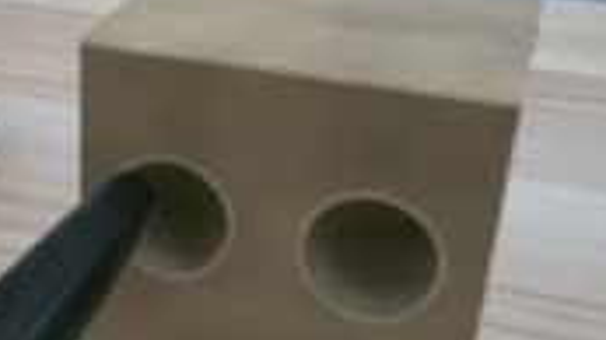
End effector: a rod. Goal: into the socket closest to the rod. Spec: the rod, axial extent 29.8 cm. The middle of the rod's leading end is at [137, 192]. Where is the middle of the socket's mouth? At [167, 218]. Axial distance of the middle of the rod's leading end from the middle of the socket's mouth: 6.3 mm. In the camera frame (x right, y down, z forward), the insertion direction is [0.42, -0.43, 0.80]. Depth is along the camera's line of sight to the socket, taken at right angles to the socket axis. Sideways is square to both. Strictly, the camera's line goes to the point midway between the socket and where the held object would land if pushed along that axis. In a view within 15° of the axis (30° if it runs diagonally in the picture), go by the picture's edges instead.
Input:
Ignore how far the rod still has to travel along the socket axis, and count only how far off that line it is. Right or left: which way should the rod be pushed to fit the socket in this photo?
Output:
It should be pushed to the right.
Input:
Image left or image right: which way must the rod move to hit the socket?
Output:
Image right
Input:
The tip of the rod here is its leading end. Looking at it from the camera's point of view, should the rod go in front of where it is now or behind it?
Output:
behind
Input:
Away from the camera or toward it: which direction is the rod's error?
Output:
Toward the camera.
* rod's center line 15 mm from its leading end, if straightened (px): [89, 251]
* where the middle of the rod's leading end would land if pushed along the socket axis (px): [154, 170]
